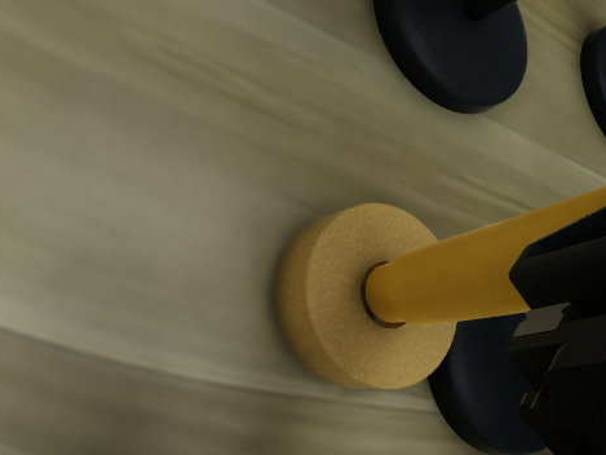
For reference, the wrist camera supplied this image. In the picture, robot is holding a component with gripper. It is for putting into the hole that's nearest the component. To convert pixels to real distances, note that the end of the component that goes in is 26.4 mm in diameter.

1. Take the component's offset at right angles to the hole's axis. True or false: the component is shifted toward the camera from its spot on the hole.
True
